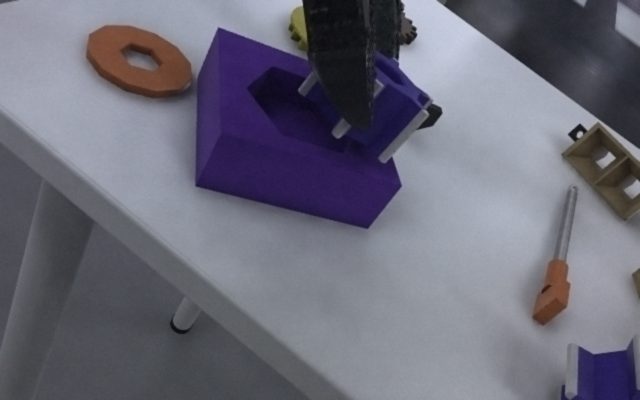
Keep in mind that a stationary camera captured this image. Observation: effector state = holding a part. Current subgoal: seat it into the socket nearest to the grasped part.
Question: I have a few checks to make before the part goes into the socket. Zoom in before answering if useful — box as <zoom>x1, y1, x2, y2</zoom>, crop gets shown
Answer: <zoom>240, 10, 500, 270</zoom>
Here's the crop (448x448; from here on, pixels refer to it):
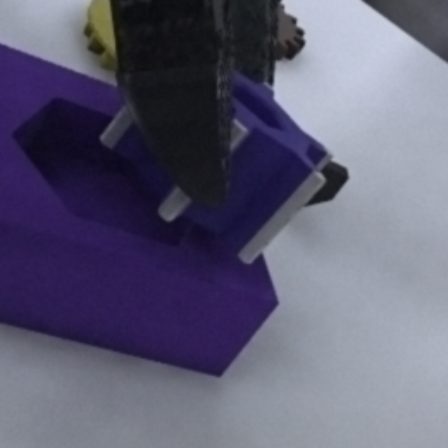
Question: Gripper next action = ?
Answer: Swing the part's top 7° to the left and 10° nearer to the camera, pivoting on its leading end. Shift the part 24.0 mm to the left and 2.0 mm further from the camera. Then guide it straight in.
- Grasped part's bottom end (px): (185, 188)
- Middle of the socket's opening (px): (114, 168)
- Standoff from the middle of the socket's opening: 9.4 mm
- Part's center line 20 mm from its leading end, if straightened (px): (215, 142)
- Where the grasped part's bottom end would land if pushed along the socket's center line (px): (172, 208)
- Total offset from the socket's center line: 24.1 mm
